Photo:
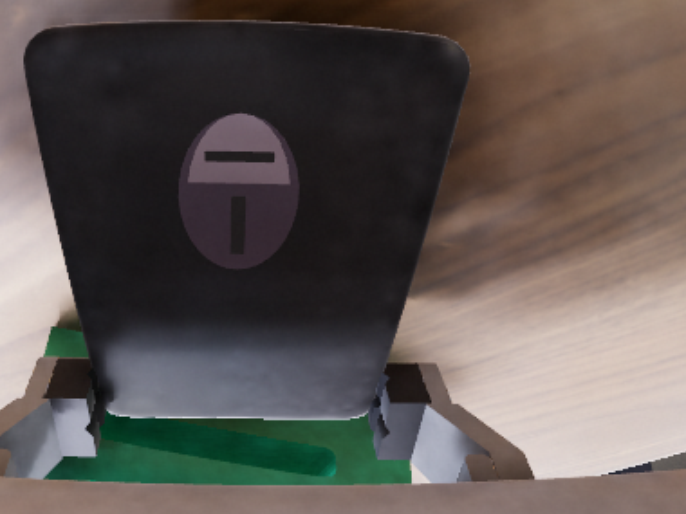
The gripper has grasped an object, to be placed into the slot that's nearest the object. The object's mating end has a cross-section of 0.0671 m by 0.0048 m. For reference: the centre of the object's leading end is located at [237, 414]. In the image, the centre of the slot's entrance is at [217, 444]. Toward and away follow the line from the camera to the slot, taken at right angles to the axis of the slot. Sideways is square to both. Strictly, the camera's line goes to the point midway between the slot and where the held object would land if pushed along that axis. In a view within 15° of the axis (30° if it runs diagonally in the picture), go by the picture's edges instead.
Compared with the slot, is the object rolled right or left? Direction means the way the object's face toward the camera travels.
Right
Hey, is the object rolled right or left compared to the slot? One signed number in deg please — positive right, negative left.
+3
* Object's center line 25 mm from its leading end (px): [238, 352]
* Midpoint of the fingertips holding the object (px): [237, 378]
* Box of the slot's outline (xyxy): [89, 407, 336, 476]
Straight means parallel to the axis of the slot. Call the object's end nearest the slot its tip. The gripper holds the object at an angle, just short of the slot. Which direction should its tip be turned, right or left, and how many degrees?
Left, 15 degrees
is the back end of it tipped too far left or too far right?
left
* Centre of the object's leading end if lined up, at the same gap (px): [237, 408]
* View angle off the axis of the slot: 29 deg
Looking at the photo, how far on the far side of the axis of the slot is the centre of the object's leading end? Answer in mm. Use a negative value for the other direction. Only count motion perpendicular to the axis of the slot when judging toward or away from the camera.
-1
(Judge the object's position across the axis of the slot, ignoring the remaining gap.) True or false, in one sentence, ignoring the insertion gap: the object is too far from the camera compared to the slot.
False, it is not too far from the camera.
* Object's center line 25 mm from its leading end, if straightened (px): [267, 362]
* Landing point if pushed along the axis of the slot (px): [217, 449]
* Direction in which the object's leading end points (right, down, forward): [-0.05, 0.61, 0.79]
